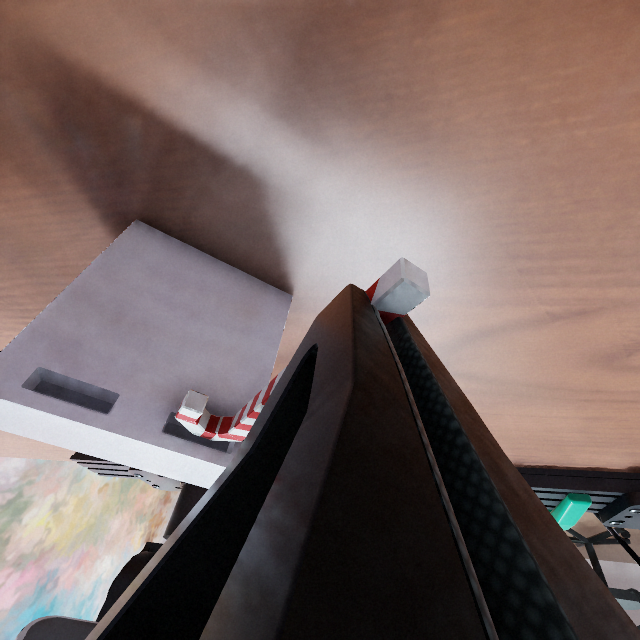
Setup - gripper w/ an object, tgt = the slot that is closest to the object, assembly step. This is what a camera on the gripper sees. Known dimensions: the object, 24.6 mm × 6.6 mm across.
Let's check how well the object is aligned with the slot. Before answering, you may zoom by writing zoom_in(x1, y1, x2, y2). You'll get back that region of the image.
zoom_in(120, 270, 370, 520)
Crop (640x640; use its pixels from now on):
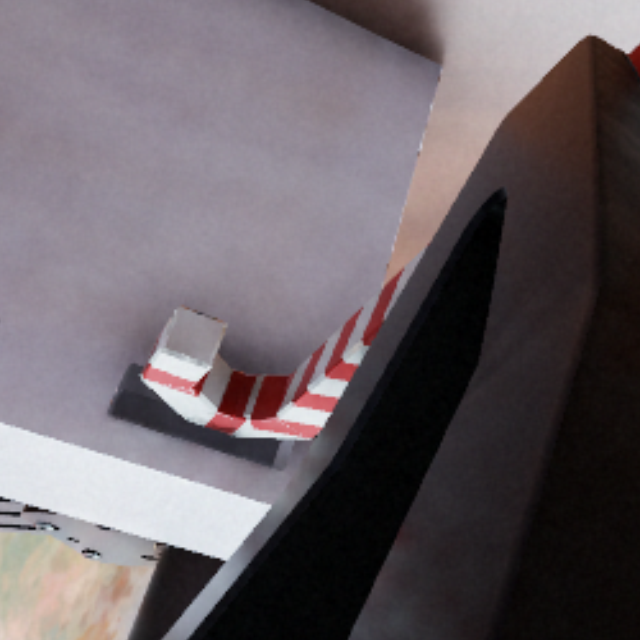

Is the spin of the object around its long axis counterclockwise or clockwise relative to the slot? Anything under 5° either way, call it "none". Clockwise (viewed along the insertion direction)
none

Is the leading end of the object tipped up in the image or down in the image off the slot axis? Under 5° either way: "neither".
neither

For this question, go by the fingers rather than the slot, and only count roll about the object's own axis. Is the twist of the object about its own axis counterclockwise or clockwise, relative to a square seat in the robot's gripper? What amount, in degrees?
1° counterclockwise

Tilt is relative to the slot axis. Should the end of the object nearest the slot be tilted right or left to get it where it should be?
right

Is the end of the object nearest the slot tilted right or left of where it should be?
left

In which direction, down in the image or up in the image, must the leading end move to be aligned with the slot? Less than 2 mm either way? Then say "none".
none

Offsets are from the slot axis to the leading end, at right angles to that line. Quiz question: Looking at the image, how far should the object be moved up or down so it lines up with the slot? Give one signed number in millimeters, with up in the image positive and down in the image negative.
-1.4 mm
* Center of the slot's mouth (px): (208, 417)
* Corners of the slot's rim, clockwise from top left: (130, 361), (301, 419), (284, 472), (104, 414)
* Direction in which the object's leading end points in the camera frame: [-0.53, 0.53, 0.66]

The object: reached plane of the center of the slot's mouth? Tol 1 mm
Yes
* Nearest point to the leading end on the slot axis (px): (209, 415)
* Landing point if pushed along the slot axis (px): (216, 409)
